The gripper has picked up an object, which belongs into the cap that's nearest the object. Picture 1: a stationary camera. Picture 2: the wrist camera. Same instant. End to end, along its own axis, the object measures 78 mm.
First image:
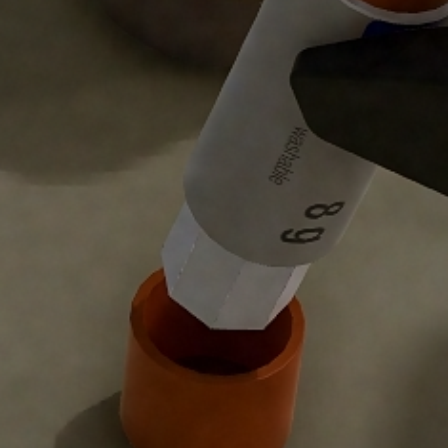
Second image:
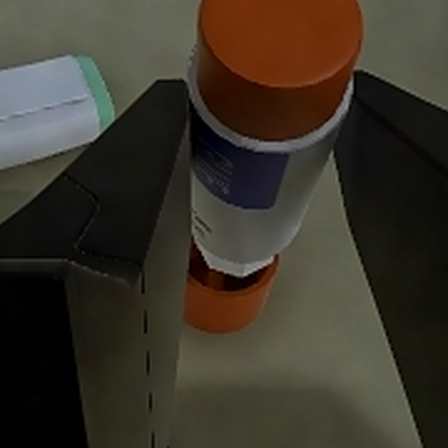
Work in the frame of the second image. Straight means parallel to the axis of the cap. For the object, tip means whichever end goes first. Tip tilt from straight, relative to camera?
13° away from the camera.
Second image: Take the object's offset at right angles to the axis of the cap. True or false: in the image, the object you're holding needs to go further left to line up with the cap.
True
